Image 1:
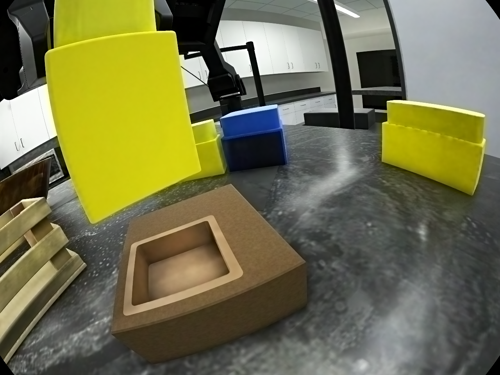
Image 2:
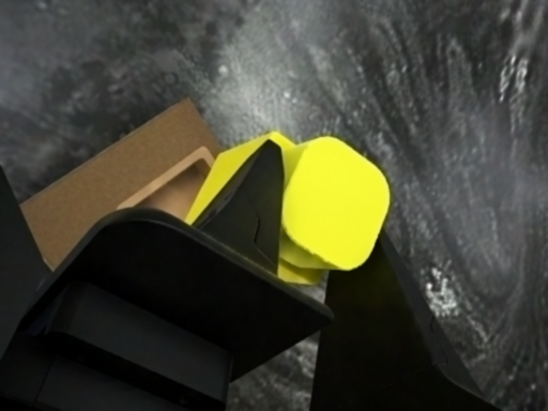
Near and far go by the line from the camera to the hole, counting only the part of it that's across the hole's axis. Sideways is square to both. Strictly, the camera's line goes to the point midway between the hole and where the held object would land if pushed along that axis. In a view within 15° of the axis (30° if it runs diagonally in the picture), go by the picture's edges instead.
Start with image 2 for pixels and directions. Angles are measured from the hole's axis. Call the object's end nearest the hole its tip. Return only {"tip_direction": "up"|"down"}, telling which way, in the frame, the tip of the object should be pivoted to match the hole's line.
{"tip_direction": "up"}
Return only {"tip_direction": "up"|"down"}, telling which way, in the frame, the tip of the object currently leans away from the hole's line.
{"tip_direction": "down"}
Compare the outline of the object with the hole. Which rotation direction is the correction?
Clockwise
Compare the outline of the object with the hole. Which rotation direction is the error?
Counterclockwise
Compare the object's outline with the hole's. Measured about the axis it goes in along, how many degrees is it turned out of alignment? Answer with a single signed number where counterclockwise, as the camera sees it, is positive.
+25 degrees
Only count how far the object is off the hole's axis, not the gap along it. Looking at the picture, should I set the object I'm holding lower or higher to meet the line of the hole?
lower
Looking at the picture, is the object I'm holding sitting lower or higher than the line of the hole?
higher
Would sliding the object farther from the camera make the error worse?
Yes
